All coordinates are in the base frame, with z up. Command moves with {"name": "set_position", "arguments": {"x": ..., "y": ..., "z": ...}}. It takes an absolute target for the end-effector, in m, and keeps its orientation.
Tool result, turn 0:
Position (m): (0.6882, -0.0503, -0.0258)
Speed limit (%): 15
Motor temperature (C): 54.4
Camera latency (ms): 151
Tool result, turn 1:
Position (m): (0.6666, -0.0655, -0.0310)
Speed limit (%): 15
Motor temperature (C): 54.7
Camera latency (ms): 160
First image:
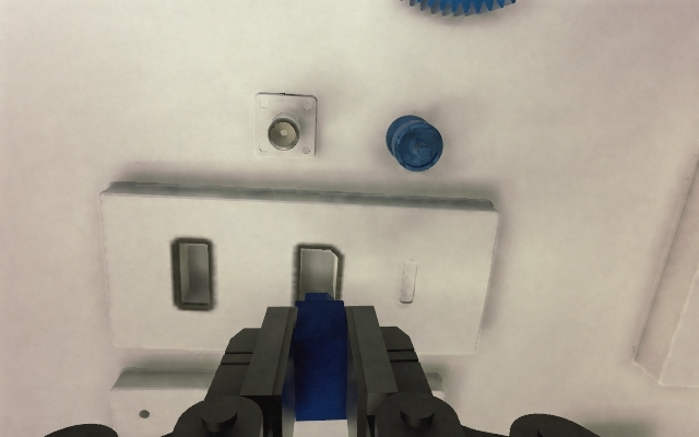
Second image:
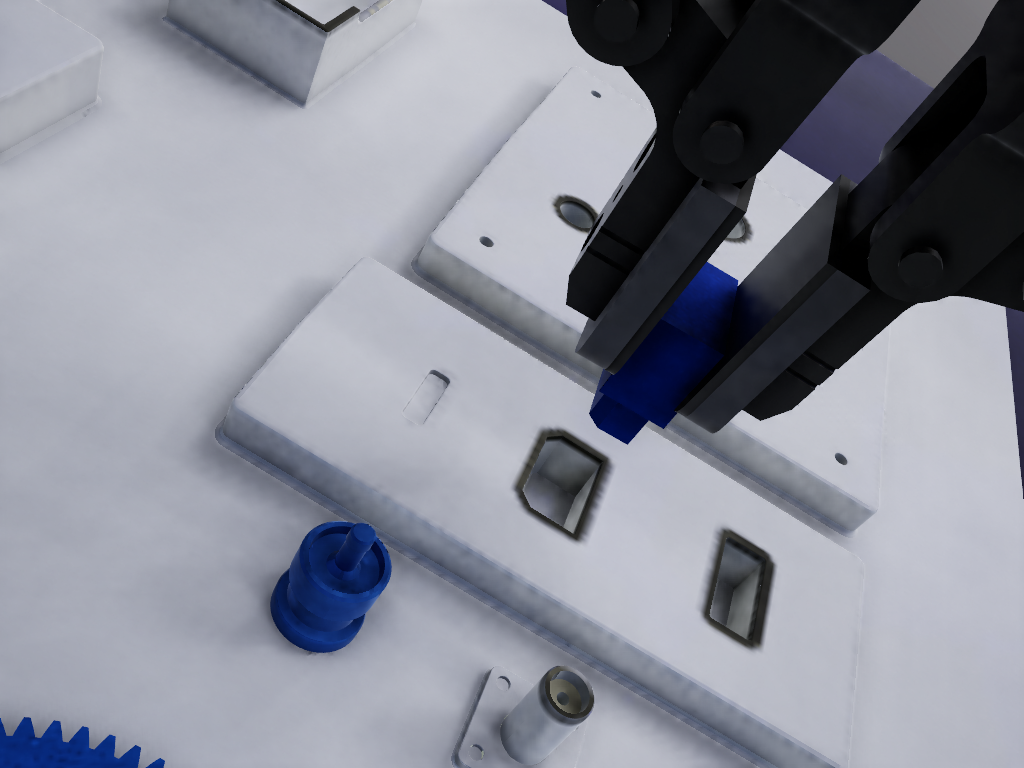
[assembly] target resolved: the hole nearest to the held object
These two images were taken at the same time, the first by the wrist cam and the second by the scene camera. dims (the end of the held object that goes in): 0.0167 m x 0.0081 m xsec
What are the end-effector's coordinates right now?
(0.6666, -0.0655, -0.0310)

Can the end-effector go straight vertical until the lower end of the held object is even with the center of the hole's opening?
{"name": "set_position", "arguments": {"x": 0.6666, "y": -0.0655, "z": -0.0503}}

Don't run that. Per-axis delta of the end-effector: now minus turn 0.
(-0.0216, -0.0152, -0.0052)
